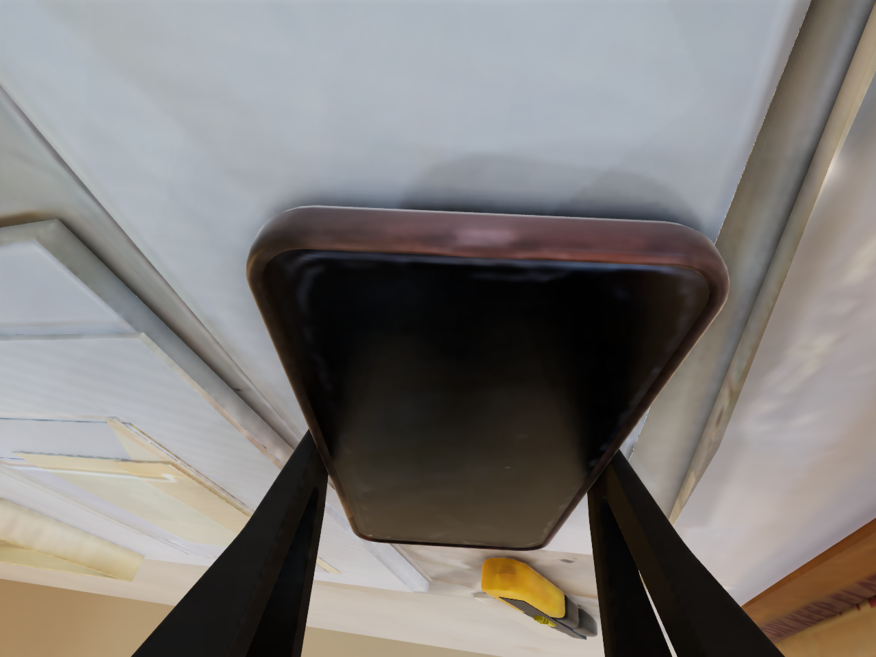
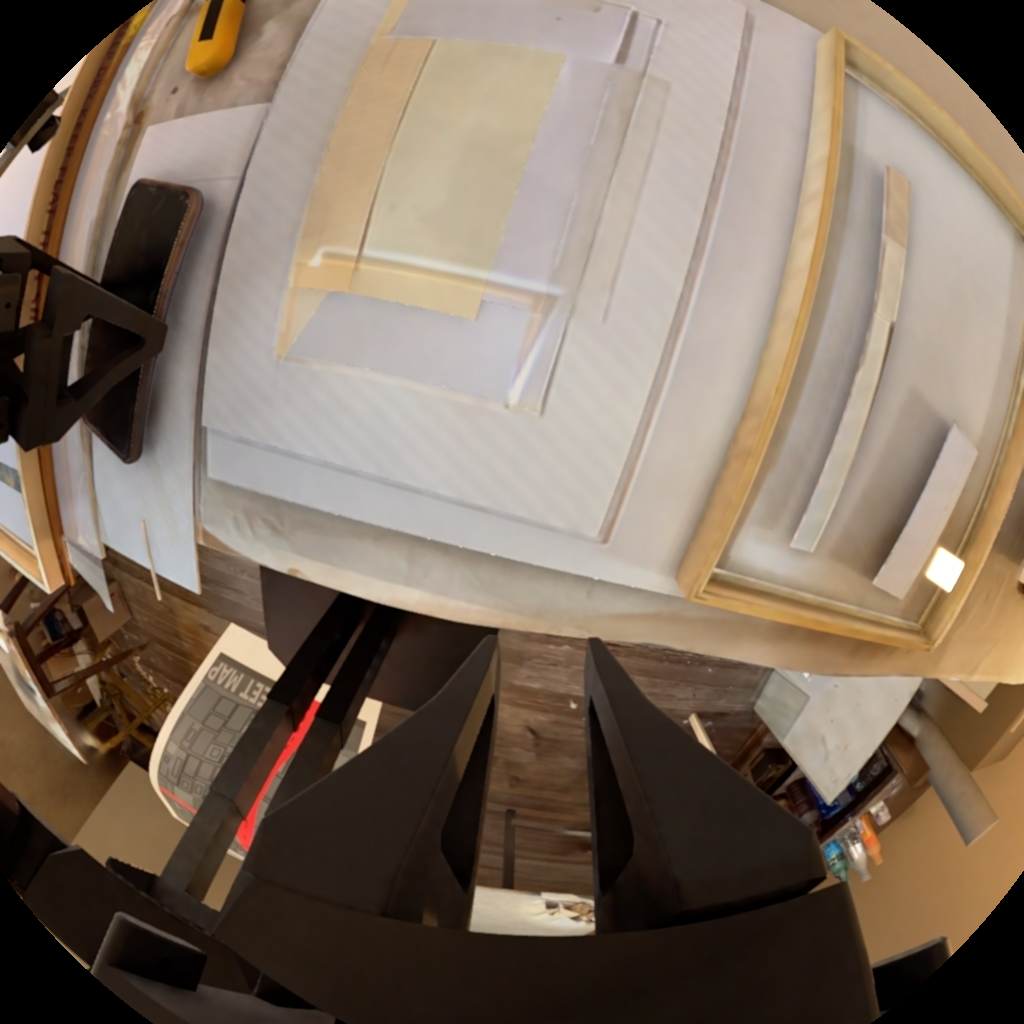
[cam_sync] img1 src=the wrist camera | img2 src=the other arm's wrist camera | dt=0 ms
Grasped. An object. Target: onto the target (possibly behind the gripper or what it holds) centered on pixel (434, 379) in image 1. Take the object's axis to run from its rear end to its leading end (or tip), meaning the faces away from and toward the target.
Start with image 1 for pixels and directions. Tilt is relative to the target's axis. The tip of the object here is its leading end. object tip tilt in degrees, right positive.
-5
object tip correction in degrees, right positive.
5
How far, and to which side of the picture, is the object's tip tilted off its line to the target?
5° to the left
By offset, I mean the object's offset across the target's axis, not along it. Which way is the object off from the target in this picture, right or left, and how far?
Right, 9 mm
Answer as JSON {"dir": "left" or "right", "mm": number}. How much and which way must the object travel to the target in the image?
{"dir": "left", "mm": 9}
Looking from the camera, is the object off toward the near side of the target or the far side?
Far side
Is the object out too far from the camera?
Yes
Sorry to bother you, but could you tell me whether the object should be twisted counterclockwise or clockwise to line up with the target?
Counterclockwise
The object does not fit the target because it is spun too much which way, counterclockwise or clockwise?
clockwise
